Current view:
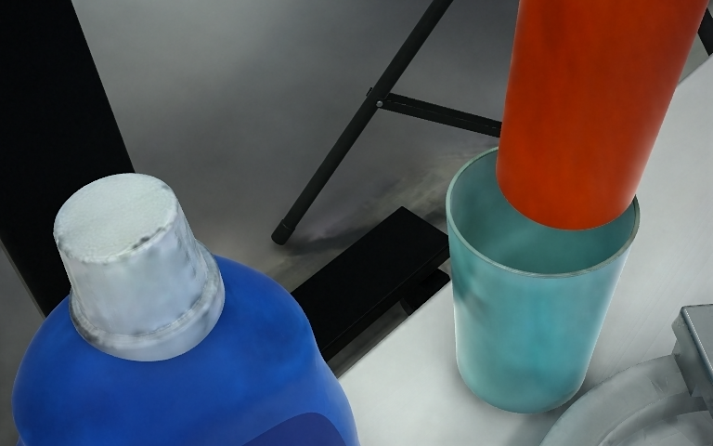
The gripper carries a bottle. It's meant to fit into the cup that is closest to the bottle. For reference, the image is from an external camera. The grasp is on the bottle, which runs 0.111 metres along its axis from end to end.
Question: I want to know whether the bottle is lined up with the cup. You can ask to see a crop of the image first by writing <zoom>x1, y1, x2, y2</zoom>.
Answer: <zoom>290, 0, 710, 420</zoom>
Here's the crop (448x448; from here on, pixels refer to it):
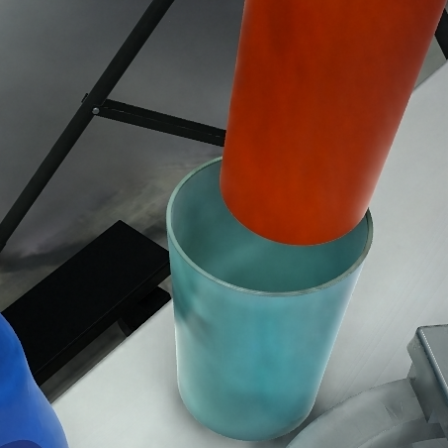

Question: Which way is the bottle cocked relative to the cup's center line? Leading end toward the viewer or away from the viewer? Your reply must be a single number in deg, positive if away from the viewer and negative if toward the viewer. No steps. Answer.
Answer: 7

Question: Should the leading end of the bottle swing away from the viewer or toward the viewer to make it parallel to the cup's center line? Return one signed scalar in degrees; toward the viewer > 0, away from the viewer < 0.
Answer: 7

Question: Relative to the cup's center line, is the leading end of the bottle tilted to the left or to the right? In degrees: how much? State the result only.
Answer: Left, 4°

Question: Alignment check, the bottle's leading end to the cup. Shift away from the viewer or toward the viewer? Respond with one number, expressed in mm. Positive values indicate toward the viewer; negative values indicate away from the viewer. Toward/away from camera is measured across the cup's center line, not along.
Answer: 6.2

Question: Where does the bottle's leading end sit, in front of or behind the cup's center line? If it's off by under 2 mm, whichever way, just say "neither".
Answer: Behind

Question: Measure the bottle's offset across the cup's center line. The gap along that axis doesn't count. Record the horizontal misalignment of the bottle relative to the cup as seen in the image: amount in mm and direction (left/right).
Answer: 4.7 mm right

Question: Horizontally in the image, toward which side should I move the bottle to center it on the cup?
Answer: The left.

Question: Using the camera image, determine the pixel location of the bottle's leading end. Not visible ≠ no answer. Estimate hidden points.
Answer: (293,187)

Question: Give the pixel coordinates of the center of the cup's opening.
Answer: (267,217)

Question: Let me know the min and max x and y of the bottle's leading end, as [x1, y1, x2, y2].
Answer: [219, 133, 368, 247]

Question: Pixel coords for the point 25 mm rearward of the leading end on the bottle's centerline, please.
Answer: (312,111)

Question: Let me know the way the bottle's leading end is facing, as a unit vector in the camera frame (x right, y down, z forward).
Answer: [0.04, 0.59, 0.81]

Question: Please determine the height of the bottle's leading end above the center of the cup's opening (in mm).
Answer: 4.4 mm

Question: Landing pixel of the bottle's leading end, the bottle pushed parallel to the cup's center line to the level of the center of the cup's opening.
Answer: (291,201)

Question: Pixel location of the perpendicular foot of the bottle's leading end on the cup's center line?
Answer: (269,203)

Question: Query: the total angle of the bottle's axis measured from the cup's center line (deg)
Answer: 8°
